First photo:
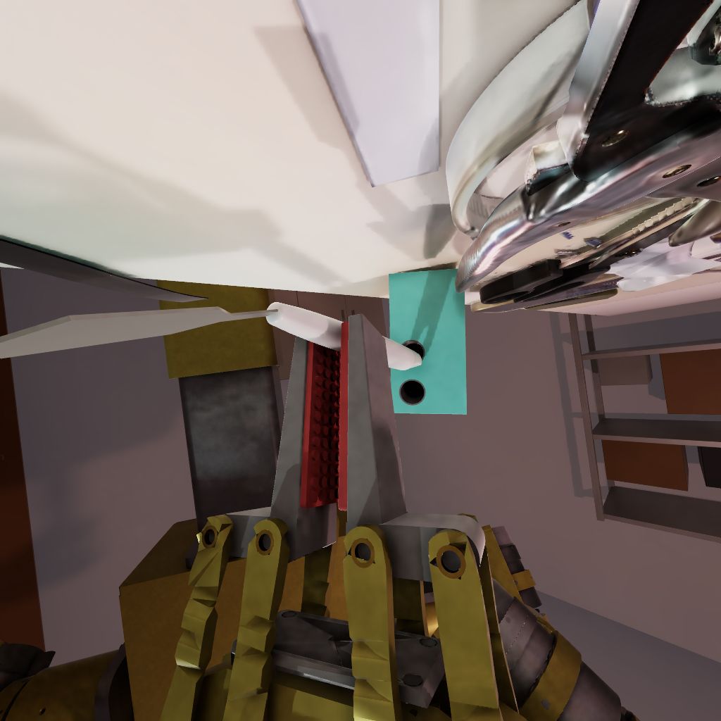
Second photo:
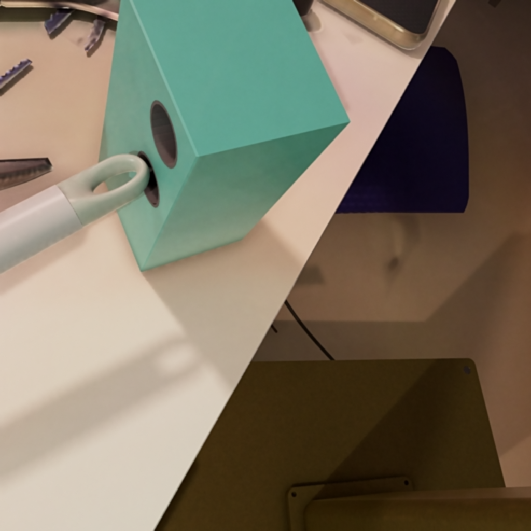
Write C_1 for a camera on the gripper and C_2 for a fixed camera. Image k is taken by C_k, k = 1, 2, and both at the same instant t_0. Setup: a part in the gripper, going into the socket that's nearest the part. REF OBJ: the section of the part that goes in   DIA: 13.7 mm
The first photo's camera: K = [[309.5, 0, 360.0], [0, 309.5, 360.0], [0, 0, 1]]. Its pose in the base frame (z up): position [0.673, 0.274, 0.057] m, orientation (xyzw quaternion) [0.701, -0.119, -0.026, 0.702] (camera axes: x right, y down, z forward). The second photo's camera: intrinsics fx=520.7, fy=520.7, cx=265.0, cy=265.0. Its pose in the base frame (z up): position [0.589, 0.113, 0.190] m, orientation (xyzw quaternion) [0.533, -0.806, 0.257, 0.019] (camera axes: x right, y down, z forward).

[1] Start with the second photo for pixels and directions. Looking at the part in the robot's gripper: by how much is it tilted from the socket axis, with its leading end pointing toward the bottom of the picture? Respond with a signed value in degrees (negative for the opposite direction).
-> -14
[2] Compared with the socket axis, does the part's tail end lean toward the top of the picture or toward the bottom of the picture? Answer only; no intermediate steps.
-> down
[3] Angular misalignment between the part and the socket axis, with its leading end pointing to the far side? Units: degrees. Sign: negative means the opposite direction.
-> -1
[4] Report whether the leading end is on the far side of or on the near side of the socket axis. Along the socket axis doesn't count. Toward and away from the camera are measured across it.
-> near side
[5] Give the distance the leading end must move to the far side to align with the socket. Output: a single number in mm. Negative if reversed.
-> 5.0
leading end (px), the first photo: (414, 362)
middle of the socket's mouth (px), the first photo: (411, 353)
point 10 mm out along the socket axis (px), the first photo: (410, 352)
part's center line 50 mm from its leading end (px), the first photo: (388, 353)
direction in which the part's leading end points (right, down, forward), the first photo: [0.42, 0.09, 0.90]
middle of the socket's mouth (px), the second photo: (148, 179)
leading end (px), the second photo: (146, 165)
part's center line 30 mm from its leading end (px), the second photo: (50, 216)
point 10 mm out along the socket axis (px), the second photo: (115, 187)
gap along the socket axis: 0.8 mm
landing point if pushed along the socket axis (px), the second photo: (149, 164)
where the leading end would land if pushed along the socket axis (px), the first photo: (414, 362)
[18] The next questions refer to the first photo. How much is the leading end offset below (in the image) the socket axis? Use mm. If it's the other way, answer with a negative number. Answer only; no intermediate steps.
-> 6.2
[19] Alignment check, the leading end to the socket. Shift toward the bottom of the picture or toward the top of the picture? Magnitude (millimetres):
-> up, 6.2 mm
